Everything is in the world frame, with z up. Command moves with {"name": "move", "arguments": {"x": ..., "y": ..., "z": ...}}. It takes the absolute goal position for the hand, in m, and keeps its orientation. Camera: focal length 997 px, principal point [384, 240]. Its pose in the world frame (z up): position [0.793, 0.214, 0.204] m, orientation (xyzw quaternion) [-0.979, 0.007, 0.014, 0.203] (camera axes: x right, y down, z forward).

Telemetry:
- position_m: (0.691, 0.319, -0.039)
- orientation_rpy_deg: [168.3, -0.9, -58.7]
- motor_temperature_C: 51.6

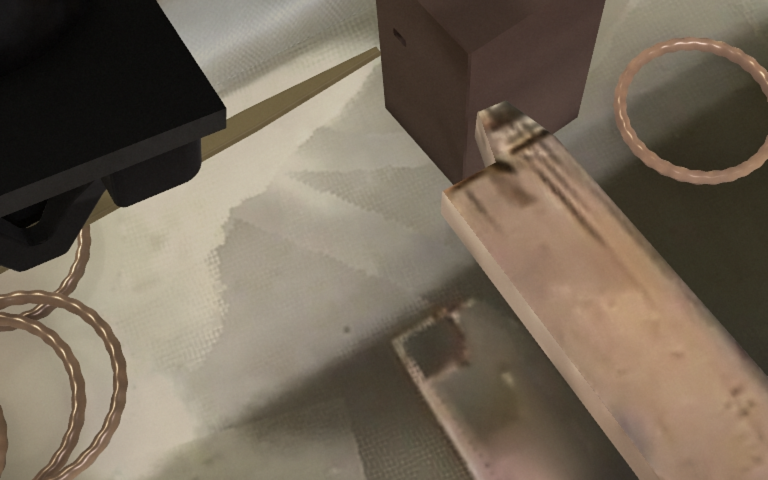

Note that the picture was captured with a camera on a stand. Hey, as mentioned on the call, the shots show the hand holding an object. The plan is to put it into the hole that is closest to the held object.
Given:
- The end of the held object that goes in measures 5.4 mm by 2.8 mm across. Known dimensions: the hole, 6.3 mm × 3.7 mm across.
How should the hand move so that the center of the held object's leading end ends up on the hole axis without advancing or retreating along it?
{"name": "move", "arguments": {"x": 0.690, "y": 0.321, "z": -0.043}}
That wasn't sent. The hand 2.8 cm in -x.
{"name": "move", "arguments": {"x": 0.663, "y": 0.319, "z": -0.039}}
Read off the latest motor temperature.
51.6 C
